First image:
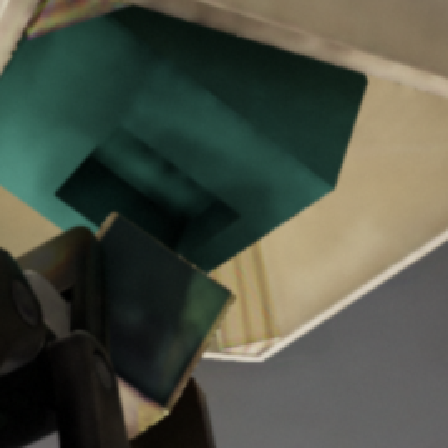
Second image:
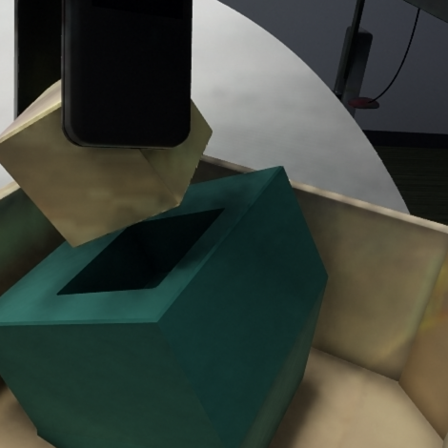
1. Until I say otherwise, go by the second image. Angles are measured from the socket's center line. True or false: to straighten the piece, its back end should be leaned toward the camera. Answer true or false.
false

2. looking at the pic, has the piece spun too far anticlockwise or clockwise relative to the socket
anticlockwise

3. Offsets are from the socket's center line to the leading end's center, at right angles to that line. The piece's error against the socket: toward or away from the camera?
Toward

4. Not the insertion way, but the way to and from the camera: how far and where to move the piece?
6 mm farther from the camera

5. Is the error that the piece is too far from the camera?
No

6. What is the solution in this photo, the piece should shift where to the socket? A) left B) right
A

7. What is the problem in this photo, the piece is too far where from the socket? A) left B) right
B

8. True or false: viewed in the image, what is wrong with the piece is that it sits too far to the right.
True

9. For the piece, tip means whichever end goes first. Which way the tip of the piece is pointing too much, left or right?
It points too much to the right.
